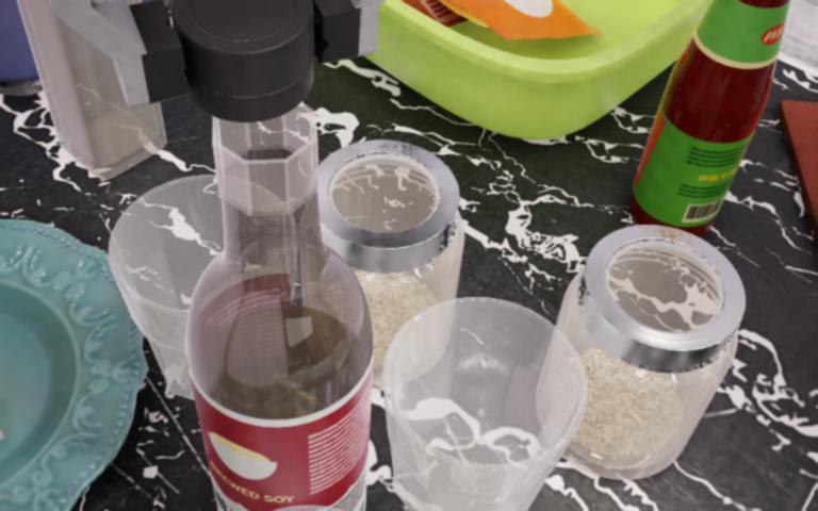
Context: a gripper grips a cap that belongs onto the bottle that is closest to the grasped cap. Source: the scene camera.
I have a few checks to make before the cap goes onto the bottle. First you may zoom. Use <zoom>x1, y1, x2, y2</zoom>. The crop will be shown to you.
<zoom>100, 0, 340, 240</zoom>
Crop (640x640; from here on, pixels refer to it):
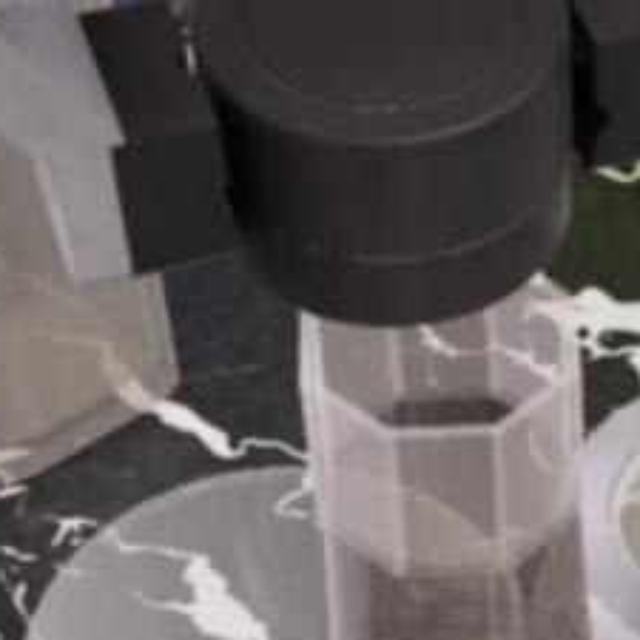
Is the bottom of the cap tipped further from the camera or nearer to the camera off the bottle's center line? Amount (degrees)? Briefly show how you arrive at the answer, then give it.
If it were straight, the cap would be seen about 51° from end-on
It's seen about 46° from end-on
Its rear end leans 51 - 46 = 5° nearer to the camera, so its bottom points further from the camera
So: 5° further
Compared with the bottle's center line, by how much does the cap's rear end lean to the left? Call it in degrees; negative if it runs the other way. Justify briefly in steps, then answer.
Bottom at [395, 204]
20 mm back along its center line: [382, 39]
If it were straight, that would be at [380, 29]
The difference has a component of 1.1 px to the right
At about 11.31 px/mm, that's 1.1 / 11.31 = 0.1 mm
Its rear end leans asin(0.1 / 20) = 0° that way
So: 0
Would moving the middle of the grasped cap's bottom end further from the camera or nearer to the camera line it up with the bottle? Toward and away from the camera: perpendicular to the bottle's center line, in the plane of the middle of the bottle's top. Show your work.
Bottom at [395, 204], bottle at [439, 340]
Gap along the axis ≈ 14.4 mm
Pushed straight on, it lands at [405, 317]
Its miss has a component of 24.6 px further from the camera
Scale that way ≈ 6.8 px/mm
Offset = 24.6 / 6.8 = 3.6 mm
So: nearer
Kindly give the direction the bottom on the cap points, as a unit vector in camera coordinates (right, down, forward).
[-0.07, 0.59, 0.81]
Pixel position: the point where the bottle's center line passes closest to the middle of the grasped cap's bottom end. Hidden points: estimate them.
[431, 227]
